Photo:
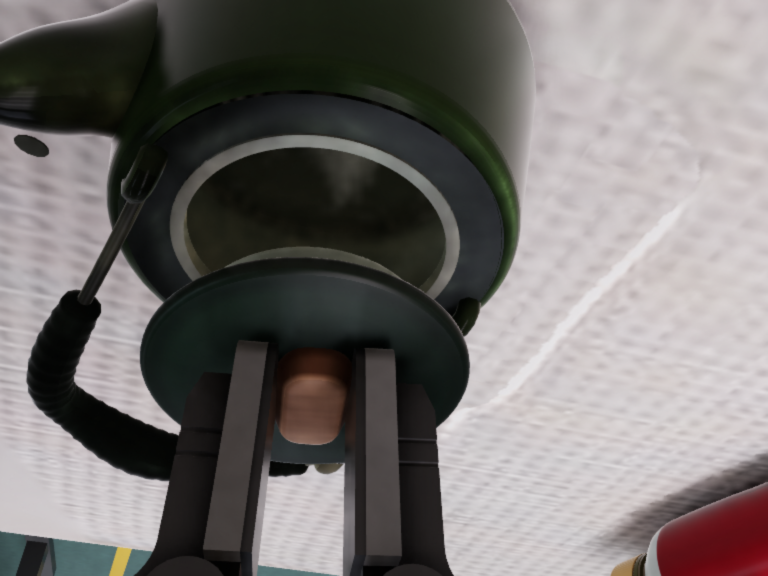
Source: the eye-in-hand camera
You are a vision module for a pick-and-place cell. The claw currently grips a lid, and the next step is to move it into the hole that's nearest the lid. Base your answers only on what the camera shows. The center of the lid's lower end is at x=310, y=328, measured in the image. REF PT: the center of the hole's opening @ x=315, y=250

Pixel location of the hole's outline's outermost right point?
x=444, y=265
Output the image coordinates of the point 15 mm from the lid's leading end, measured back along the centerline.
x=306, y=390
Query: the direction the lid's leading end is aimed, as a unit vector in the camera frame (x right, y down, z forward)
[-0.02, -0.73, 0.68]
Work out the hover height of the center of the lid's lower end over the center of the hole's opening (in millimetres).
15
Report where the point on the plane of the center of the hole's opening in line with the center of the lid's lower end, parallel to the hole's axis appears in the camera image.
x=316, y=272
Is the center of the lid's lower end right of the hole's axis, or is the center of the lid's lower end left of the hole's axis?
right
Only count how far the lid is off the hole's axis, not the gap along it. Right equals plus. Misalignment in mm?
1 mm
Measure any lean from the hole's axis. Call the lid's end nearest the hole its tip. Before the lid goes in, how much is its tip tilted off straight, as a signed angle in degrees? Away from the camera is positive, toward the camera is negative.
+3°
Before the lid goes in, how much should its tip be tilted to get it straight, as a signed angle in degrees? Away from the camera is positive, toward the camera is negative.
-3°
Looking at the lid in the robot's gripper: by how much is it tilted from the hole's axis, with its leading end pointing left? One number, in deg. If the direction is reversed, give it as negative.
+2
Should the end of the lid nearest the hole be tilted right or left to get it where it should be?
right
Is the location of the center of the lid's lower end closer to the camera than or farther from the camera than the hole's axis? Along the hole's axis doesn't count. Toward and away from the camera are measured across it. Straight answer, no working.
farther
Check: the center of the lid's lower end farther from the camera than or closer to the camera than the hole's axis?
farther
